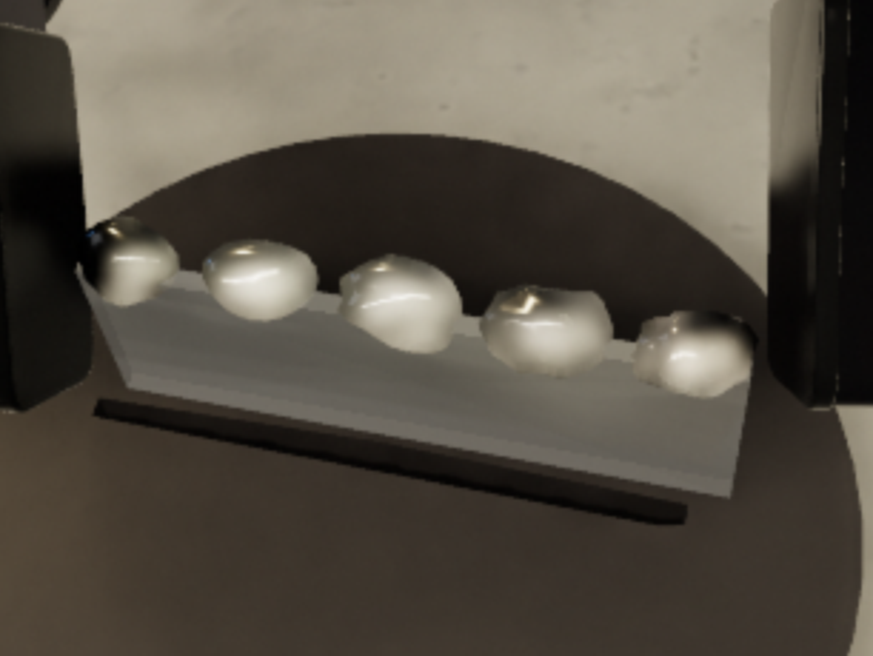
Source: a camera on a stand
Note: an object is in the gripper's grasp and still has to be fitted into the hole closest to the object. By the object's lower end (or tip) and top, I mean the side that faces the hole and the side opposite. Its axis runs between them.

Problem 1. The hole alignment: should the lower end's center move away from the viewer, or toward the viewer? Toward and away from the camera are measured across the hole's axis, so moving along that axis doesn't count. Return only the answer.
Toward
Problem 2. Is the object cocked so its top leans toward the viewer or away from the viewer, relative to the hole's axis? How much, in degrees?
8° toward
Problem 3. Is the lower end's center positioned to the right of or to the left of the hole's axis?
Right
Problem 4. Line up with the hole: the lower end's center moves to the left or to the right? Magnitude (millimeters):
5.3 mm left
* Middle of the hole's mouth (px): [376, 456]
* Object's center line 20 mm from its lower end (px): [412, 360]
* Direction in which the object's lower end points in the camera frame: [0.08, 0.47, 0.88]
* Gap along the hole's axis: 3.8 mm
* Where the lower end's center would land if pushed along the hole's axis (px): [418, 449]
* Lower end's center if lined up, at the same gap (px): [375, 440]
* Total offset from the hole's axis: 5.4 mm
